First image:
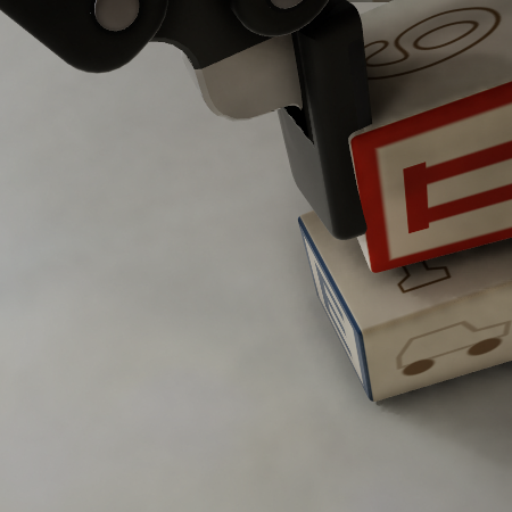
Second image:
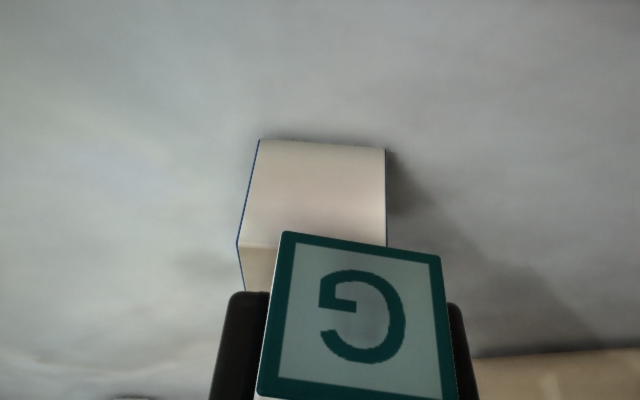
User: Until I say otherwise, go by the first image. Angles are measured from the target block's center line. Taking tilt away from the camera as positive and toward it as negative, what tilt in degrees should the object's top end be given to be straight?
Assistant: -5°
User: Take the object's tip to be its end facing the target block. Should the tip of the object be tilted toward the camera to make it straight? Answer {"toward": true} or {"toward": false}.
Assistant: {"toward": false}
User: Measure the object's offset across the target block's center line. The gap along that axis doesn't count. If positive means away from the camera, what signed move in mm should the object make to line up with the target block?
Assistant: -8.6 mm
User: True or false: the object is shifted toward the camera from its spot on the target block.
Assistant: False
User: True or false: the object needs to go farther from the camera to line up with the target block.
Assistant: False
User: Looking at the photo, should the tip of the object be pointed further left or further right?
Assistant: It should be pointed further left.
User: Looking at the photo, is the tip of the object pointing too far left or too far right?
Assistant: It's pointing too far right.
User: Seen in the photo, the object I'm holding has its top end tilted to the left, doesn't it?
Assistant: Yes
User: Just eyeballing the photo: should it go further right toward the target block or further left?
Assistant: It should go further left.
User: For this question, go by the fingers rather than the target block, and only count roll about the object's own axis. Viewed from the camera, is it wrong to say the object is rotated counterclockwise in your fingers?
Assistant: Yes
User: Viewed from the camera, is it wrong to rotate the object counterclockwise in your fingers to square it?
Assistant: No
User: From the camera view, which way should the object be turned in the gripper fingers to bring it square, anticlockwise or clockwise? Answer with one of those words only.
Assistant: anticlockwise
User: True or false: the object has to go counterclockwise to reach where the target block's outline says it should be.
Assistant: True.
